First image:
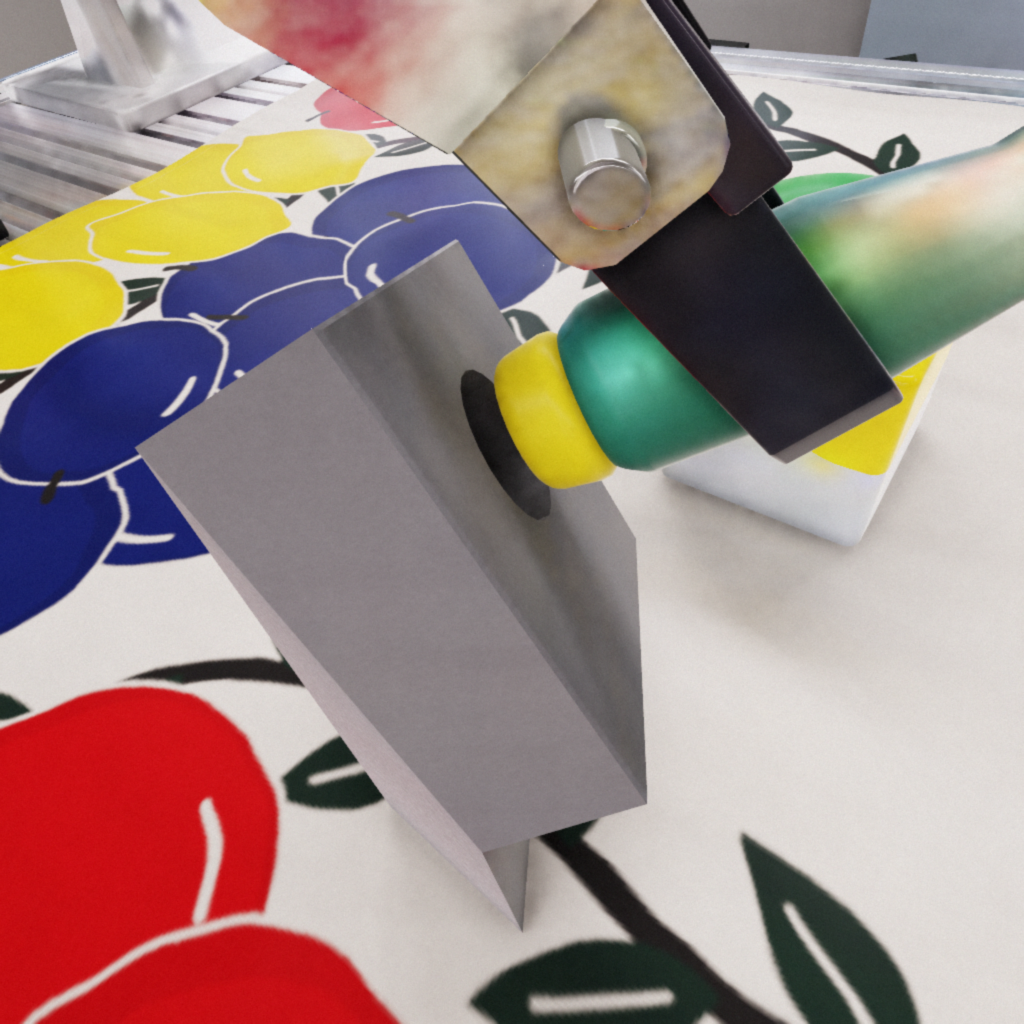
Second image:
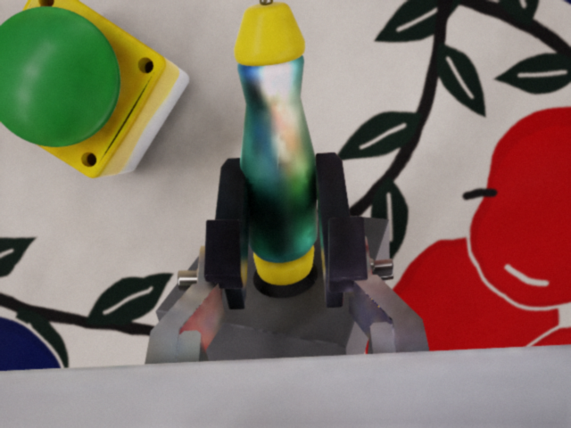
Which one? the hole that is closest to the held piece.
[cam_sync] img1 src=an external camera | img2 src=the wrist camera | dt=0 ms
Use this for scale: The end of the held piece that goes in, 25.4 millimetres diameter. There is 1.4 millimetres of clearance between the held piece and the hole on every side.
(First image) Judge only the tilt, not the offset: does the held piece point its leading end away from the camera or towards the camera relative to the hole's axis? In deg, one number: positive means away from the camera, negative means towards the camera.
-1
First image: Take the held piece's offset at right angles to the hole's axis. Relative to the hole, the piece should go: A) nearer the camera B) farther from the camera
B
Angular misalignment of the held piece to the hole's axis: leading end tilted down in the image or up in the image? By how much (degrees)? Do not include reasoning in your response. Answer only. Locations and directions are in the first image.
Up, 3 degrees
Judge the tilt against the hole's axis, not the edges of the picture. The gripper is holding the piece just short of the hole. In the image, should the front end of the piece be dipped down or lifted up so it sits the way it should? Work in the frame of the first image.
down
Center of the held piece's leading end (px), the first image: (523,428)
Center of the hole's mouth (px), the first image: (508,444)
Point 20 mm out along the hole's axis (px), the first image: (614,388)
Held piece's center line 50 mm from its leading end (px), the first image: (830,285)
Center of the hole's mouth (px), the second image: (285,275)
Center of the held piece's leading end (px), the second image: (285,270)
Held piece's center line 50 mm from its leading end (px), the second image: (270,160)
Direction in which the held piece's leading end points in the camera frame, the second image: [0.11, 0.86, 0.49]
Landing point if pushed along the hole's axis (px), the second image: (286,277)
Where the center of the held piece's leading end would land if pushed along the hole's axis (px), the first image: (503,439)
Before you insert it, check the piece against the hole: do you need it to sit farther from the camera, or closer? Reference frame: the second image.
Farther
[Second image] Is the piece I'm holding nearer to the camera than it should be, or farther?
It's nearer than it should be.
